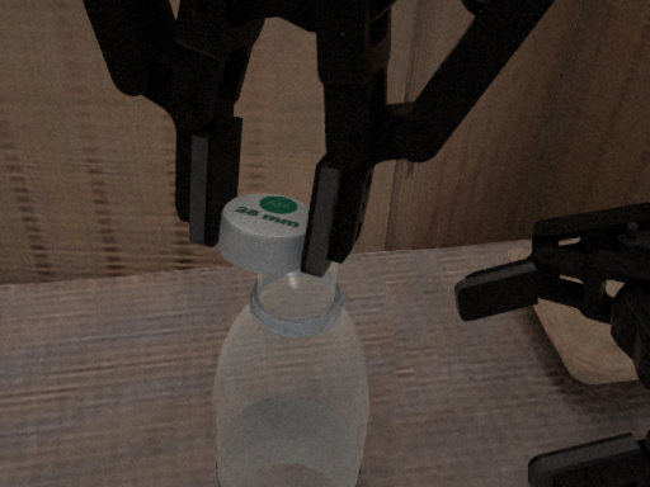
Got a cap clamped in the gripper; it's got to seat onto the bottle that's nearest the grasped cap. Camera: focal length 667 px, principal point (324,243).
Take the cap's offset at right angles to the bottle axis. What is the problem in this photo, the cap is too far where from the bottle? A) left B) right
A

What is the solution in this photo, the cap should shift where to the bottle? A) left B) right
B

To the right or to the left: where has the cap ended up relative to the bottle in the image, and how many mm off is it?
To the left, 10.2 mm

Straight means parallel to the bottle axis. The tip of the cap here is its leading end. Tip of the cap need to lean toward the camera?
No

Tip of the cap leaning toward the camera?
Yes

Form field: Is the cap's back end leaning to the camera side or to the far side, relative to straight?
The back end leans 10° to the far side.

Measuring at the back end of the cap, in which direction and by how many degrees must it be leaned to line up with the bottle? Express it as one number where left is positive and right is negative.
+5°

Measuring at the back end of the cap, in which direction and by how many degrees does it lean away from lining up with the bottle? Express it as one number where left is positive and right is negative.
-5°

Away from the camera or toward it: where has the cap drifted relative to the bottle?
Away from it

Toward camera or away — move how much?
2.2 mm toward the camera.

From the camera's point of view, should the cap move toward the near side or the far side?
Toward the near side.
